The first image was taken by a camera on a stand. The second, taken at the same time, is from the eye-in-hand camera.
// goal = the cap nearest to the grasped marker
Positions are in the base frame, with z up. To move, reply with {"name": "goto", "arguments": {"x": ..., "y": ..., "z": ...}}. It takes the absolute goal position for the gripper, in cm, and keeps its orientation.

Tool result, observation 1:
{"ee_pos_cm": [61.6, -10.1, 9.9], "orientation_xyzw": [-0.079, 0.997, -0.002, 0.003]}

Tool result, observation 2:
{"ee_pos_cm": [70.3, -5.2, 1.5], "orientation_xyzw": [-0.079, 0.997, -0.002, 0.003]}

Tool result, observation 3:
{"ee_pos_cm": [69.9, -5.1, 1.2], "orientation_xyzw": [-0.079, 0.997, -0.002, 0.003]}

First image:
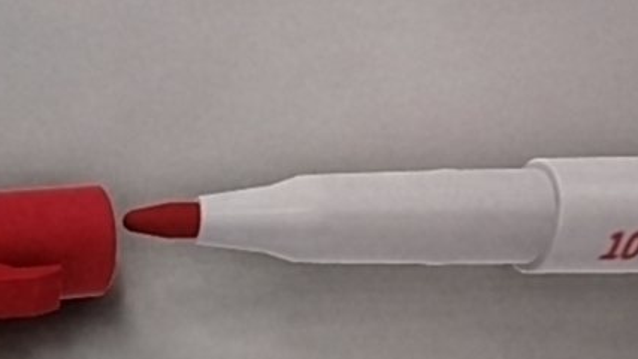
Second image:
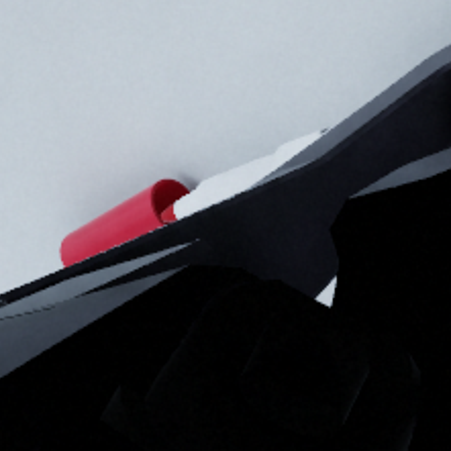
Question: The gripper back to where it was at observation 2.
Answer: {"name": "goto", "arguments": {"x": 70.3, "y": -5.2, "z": 1.5}}

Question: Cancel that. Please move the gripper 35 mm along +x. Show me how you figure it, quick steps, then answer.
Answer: Now at [69.9, -5.1, 1.2]
Move by [3.5, 0.0, 0.0]
x: 69.9 + 3.5 = 73.4
y: -5.1 + 0.0 = -5.1
z: 1.2 + 0.0 = 1.2
So: {"name": "goto", "arguments": {"x": 73.4, "y": -5.1, "z": 1.2}}
